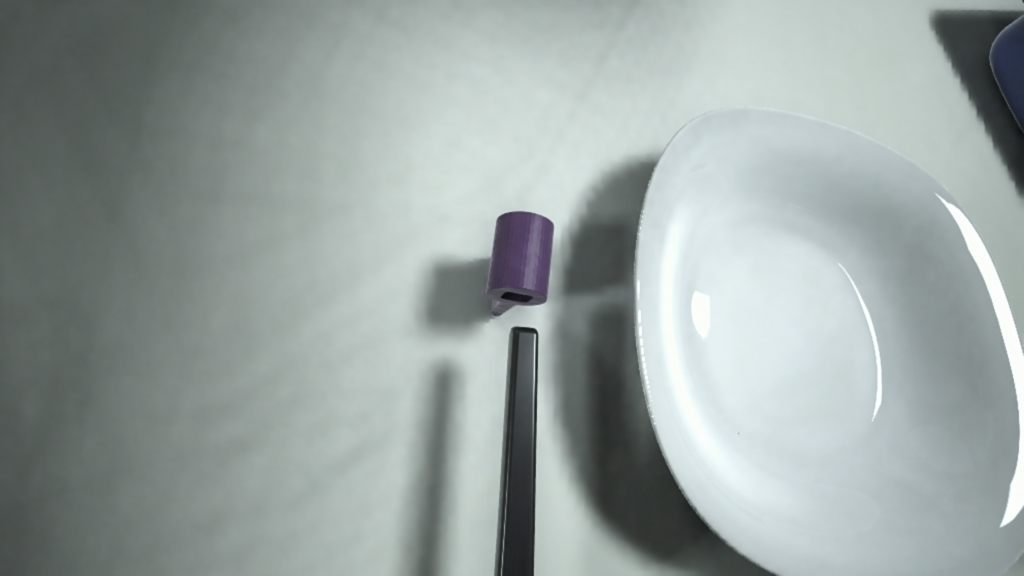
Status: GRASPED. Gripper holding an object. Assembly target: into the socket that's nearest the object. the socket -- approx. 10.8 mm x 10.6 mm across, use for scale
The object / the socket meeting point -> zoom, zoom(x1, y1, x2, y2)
zoom(400, 250, 580, 430)
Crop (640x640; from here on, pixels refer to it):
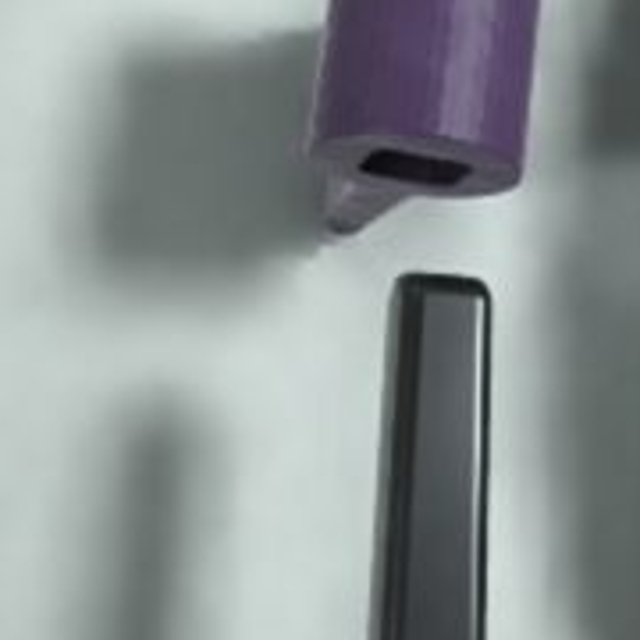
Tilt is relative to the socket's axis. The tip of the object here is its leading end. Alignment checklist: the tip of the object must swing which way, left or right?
right
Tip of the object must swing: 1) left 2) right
2
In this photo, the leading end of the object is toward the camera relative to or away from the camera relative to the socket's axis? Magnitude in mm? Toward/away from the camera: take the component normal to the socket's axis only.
Toward, 3 mm
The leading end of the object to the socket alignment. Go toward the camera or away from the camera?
Away
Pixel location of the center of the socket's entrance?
(414, 168)
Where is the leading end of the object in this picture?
(440, 274)
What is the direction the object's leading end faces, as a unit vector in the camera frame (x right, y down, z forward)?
[0.05, -0.96, 0.27]
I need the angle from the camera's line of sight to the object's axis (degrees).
79.5°
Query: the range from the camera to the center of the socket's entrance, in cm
15.5 cm
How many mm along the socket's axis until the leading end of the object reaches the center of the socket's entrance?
11 mm
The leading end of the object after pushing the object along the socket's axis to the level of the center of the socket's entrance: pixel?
(453, 164)
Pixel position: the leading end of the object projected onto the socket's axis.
(401, 276)
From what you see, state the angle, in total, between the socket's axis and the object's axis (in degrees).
3.9°
